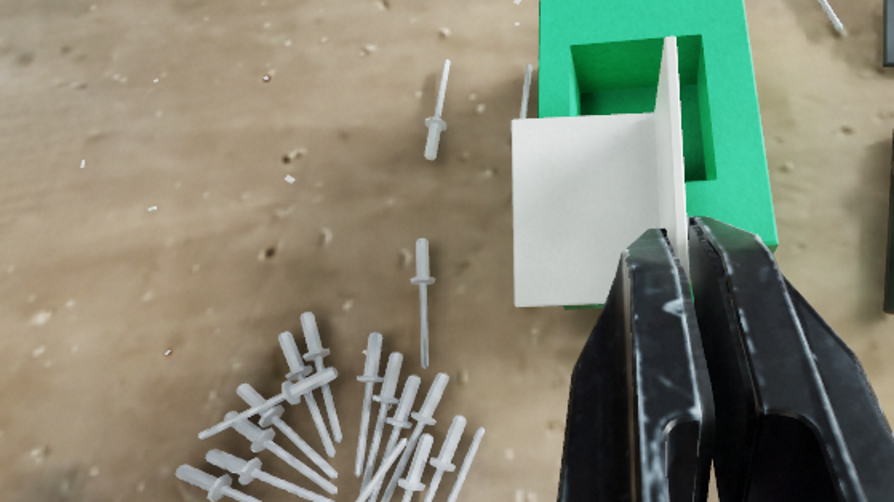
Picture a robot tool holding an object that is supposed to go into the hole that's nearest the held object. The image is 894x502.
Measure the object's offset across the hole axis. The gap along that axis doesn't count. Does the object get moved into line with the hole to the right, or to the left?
right

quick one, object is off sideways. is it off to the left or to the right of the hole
to the left

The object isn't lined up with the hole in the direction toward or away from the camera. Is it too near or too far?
Too near

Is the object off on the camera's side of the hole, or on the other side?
the camera's side

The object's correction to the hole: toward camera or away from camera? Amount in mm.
Away from camera, 29 mm.

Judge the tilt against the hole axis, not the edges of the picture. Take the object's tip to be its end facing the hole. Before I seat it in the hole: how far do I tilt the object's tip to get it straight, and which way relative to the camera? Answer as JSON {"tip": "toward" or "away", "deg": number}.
{"tip": "toward", "deg": 12.5}

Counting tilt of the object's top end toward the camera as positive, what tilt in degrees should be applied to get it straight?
-12.5°

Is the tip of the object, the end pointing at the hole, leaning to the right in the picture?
No
